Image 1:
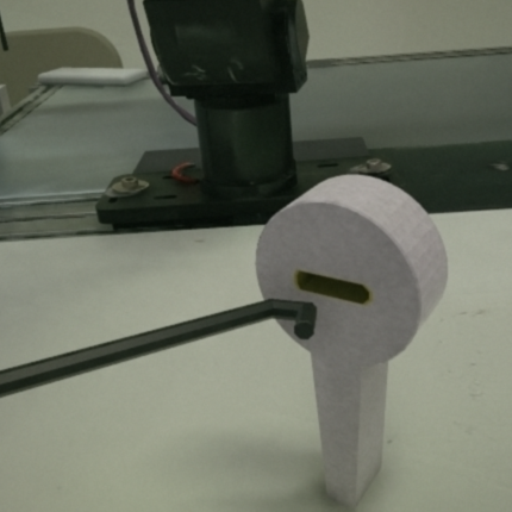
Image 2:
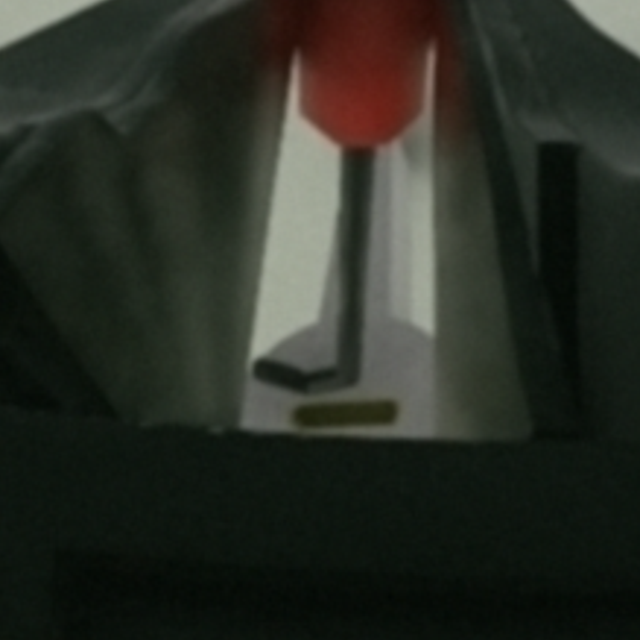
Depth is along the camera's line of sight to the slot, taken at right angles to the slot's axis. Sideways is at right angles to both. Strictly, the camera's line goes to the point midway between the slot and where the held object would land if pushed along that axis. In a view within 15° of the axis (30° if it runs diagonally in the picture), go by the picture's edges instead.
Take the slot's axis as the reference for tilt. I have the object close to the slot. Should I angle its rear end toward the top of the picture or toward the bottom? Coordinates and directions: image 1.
Bottom
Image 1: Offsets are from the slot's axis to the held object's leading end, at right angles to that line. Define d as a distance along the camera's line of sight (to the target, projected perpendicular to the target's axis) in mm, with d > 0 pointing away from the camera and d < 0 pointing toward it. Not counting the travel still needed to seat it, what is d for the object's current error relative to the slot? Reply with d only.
-3
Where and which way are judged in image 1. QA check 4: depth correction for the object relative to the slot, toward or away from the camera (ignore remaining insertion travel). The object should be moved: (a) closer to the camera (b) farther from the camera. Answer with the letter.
b
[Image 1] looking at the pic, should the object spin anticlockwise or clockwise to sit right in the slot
clockwise
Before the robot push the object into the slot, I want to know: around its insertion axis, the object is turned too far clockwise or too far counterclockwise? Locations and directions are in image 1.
Too far counterclockwise
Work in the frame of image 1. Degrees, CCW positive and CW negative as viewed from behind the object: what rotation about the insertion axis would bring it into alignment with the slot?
-5°
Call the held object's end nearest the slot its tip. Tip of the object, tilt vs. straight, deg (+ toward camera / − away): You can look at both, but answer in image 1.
2°
